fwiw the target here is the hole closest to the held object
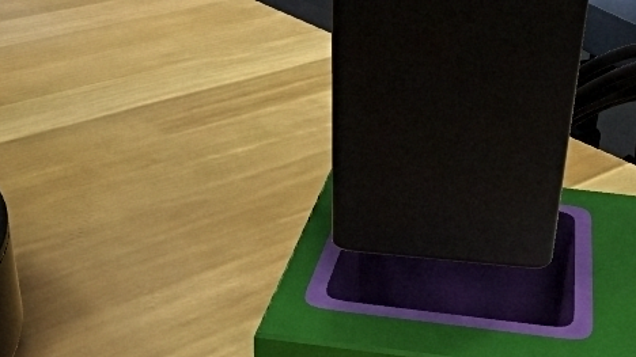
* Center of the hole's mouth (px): (459, 252)
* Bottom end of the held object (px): (448, 208)
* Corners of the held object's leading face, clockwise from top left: (360, 151), (552, 168), (551, 276), (328, 254)
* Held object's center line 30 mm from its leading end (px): (460, 43)
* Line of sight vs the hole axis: 60°
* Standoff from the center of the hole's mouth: 8 mm
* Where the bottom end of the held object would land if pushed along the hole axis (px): (444, 248)
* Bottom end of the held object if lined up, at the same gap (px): (462, 212)
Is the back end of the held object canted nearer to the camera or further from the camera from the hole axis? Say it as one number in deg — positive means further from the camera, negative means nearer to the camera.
-4
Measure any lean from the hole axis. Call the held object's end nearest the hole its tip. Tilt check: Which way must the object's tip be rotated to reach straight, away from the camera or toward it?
The tip must be rotated 4° toward the camera.
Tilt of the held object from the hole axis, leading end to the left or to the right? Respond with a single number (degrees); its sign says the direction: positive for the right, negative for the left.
1
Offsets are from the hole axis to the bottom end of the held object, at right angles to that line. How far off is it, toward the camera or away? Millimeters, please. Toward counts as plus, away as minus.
-1 mm
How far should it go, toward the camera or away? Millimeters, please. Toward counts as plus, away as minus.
+1 mm
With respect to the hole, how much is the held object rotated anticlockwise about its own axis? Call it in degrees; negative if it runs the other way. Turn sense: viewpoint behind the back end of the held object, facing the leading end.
2
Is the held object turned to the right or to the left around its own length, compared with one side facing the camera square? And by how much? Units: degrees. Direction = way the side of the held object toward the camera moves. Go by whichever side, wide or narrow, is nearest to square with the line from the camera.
Left, 2°
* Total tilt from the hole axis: 4°
